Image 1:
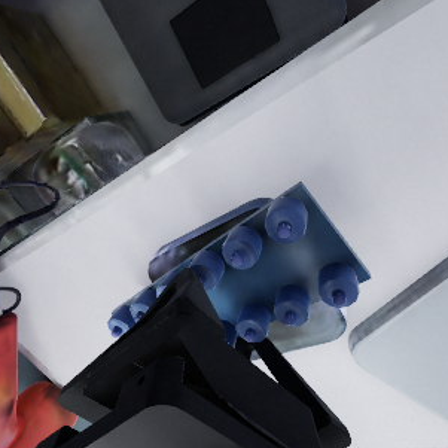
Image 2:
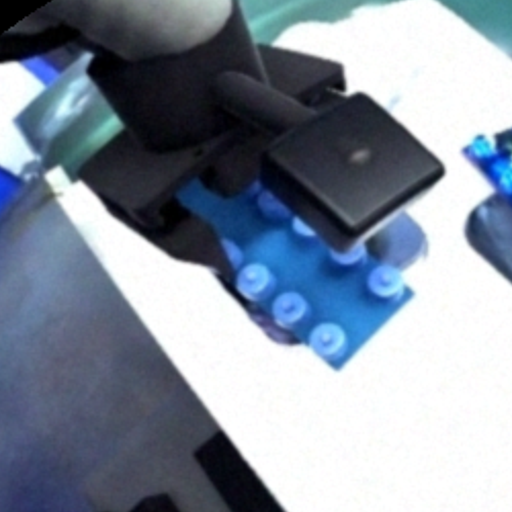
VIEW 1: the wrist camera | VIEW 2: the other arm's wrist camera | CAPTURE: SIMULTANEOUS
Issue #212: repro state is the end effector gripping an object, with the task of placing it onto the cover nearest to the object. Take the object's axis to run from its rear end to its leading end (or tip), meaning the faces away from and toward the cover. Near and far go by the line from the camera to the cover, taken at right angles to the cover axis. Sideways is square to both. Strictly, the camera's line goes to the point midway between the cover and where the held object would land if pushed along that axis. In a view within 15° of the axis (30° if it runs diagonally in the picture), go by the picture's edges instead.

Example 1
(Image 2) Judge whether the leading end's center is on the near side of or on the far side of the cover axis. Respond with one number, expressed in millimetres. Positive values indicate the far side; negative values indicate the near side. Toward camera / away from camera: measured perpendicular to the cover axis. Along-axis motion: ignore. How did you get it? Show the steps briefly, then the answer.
Image 2: leading end at [271, 248], cover at [305, 235]
Image 1: leading end at [219, 293], cover at [242, 300]
Let g be the gap along the axis, d the offset away from image 2's camera, and s the offset to the right in image 2
s ≈ -20.7 mm
In image 2 it looks 1.7 mm out along the axis: 0.47 g + 0.88 d + 0.06 s = 1.7
In image 1 it looks -0.1 mm out along the axis: 0.66 g - 0.4 d + 0.63 s = -0.1
Solving: g = 16.3 mm, d = -5.4 mm
Answer: -5.4
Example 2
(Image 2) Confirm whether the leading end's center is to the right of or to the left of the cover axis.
Left
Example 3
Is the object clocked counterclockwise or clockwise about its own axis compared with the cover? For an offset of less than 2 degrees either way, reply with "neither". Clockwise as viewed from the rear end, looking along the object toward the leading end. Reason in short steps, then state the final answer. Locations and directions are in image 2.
Across its leading end, its midline runs from [235, 287] to [309, 212]
Matched to the cover, that would run from [230, 282] to [314, 216]
So it's rolled about 8° counterclockwise
Answer: Counterclockwise
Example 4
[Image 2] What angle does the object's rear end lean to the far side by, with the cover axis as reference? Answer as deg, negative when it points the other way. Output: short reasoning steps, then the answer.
If it were straight, the object would be seen about 29° from end-on
It's seen about 27° from end-on
Its rear end leans 29 - 27 = 2° to the near side, so its leading end points to the far side
Answer: -2
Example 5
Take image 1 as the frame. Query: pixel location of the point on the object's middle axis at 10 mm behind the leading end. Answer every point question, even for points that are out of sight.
[214, 303]
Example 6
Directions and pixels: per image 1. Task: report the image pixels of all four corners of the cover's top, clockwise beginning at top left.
[136, 266], [275, 196], [356, 337], [220, 370]
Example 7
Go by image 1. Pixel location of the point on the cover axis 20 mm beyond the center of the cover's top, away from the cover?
[237, 320]
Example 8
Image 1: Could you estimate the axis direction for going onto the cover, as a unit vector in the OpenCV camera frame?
[0.22, -0.46, 0.86]
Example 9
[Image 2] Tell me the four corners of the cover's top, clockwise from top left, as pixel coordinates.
[184, 241], [327, 136], [440, 245], [285, 358]
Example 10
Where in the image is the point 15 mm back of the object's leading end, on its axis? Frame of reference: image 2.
[265, 239]
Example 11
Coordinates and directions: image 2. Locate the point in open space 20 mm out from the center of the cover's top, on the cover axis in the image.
[298, 222]
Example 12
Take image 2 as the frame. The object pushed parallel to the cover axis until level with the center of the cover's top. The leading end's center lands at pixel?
[278, 258]
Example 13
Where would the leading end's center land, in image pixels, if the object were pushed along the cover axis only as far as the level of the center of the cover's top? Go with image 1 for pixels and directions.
[225, 278]
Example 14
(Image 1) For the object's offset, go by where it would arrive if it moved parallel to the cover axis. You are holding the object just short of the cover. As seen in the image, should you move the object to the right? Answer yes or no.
Yes
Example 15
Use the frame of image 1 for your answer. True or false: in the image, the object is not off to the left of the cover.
False
